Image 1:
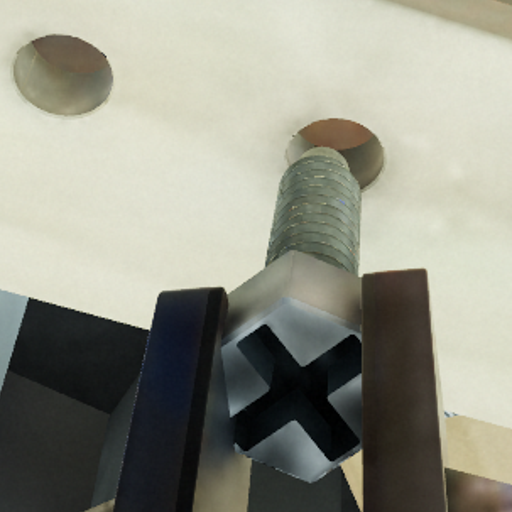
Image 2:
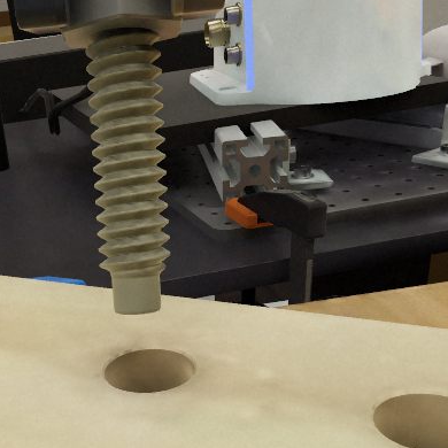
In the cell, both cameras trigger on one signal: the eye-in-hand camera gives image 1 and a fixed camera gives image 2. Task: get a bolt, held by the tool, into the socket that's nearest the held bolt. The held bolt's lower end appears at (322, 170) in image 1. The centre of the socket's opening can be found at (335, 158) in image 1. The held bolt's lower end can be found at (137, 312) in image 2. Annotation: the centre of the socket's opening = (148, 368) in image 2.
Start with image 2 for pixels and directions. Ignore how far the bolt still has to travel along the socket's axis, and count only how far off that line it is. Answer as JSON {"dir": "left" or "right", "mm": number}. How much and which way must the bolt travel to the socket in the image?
{"dir": "right", "mm": 1.0}
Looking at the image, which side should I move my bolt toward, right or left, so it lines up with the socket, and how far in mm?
Right, 1.0 mm
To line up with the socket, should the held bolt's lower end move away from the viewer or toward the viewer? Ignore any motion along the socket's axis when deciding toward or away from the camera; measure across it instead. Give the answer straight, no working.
toward
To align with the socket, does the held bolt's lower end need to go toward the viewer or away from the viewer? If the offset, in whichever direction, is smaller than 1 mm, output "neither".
toward
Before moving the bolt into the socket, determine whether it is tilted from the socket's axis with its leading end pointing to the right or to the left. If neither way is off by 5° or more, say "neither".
neither
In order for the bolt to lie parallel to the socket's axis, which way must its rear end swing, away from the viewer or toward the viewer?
toward
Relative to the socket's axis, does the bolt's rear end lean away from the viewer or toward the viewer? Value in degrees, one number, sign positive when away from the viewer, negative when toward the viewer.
+17.3
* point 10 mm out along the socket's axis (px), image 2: (144, 309)
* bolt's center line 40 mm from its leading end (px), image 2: (122, 42)
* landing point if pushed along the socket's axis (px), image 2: (141, 354)
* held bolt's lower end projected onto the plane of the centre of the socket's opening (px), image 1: (323, 133)
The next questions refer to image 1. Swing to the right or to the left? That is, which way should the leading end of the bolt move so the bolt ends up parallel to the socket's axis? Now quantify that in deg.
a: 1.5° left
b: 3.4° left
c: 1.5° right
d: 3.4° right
a
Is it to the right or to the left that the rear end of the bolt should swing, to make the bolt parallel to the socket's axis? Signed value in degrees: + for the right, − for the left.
+1.5
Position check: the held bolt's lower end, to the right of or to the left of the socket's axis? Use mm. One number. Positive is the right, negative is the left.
-1.8
